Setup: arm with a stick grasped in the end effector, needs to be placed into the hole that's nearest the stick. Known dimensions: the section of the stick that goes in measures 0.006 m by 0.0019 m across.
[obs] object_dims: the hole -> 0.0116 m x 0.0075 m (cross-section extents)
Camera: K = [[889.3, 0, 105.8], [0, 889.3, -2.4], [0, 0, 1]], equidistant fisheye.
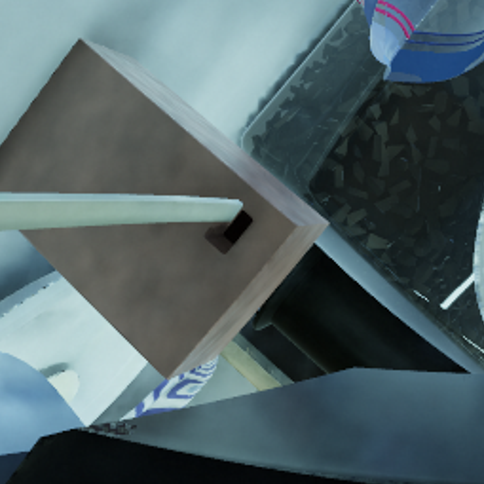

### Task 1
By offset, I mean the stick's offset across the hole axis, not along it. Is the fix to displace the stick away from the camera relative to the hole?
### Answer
Yes
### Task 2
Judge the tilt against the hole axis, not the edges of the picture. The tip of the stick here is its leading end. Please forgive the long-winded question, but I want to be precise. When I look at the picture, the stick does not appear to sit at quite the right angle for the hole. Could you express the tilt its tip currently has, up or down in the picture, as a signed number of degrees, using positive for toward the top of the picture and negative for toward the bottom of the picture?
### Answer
+2°
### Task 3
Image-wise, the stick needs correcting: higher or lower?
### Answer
Lower
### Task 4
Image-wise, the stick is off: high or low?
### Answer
High
